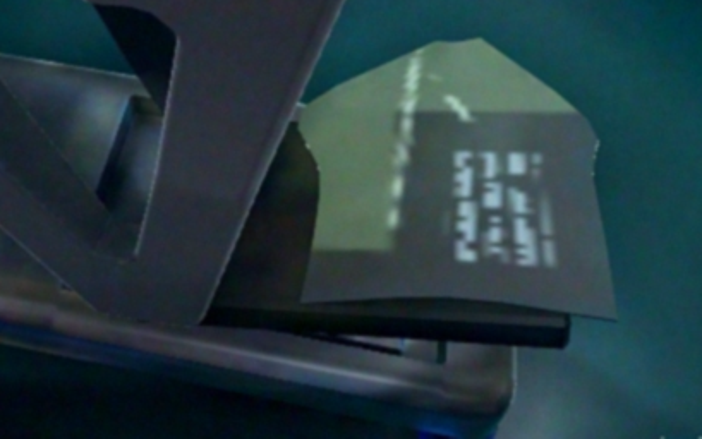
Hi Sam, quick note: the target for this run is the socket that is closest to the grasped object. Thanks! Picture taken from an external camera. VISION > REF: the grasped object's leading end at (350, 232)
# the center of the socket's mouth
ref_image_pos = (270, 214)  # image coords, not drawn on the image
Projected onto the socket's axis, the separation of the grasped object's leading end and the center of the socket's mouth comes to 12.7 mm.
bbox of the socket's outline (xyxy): [59, 93, 456, 367]
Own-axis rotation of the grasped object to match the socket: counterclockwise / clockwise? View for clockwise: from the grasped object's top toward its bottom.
clockwise
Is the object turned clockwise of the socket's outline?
No.
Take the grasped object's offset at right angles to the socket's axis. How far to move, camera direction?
8.0 mm away from the camera.
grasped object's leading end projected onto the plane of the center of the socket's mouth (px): (341, 274)
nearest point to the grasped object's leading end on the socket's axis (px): (273, 170)
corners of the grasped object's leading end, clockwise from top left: (193, 145), (541, 151), (569, 353), (133, 324)
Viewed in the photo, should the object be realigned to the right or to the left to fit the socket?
Left
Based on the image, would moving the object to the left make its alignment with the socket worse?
No
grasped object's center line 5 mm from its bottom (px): (347, 206)
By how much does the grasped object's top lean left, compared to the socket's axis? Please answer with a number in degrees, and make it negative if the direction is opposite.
11
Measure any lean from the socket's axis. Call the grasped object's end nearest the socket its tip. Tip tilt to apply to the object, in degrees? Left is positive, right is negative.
+11°
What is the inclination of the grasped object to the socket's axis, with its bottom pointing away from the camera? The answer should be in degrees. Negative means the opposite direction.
-12
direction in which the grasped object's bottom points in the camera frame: [0.14, 0.82, 0.56]
